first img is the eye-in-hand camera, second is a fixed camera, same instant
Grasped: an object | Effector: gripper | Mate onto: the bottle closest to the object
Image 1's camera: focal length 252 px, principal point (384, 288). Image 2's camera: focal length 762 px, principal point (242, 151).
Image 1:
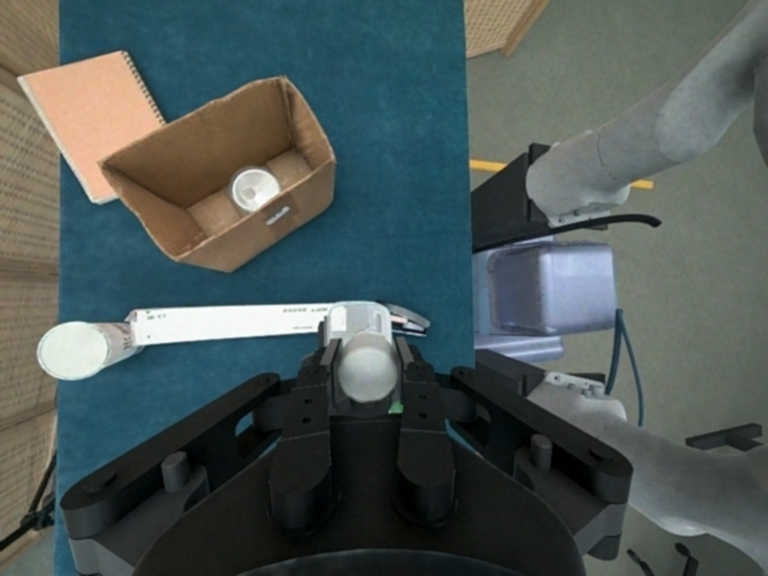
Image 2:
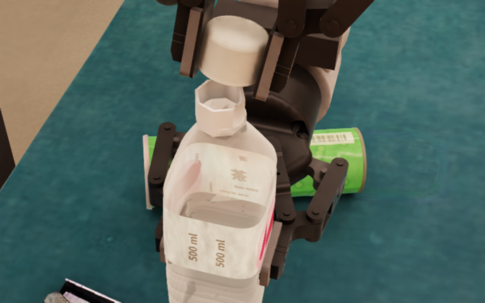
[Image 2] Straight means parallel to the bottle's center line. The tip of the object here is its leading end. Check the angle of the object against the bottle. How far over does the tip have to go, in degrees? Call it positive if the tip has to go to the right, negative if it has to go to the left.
+10.3°
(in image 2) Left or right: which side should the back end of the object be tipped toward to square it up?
Left
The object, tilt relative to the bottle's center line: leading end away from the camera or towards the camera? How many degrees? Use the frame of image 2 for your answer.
towards, 8.3 degrees
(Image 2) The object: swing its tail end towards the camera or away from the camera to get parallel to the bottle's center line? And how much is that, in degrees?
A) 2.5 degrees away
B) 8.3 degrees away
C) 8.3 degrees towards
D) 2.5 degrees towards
C
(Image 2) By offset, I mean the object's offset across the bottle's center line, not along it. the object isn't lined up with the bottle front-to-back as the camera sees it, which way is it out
forward, toward the camera
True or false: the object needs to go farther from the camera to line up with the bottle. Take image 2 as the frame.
True
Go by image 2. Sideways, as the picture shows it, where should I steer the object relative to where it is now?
Further left
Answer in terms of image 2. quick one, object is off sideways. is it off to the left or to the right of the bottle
to the right
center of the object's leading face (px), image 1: (368, 358)
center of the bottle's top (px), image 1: (371, 351)
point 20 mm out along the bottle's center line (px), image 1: (376, 359)
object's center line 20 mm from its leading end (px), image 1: (367, 375)
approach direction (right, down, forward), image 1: [-0.19, 0.02, 0.98]
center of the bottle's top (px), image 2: (220, 94)
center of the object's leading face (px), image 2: (229, 68)
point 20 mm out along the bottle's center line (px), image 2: (220, 64)
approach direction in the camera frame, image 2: [-0.03, 0.69, 0.72]
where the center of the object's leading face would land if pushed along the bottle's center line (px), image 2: (228, 96)
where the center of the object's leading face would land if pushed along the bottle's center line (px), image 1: (364, 351)
